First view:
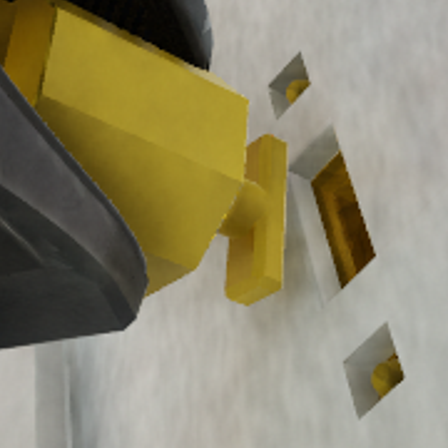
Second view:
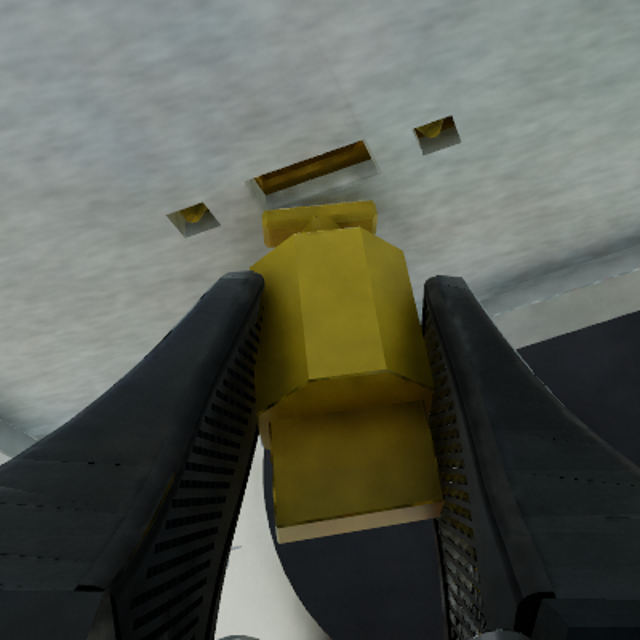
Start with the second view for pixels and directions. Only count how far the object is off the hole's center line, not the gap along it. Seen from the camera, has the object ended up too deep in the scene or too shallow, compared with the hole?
Too deep
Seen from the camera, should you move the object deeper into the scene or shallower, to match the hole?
Shallower
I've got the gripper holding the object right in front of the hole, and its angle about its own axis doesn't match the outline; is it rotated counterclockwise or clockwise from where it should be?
It's rotated 20° clockwise from where it should be.
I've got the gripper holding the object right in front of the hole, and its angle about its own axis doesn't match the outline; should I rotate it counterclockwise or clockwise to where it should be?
Rotate it 20° counterclockwise.
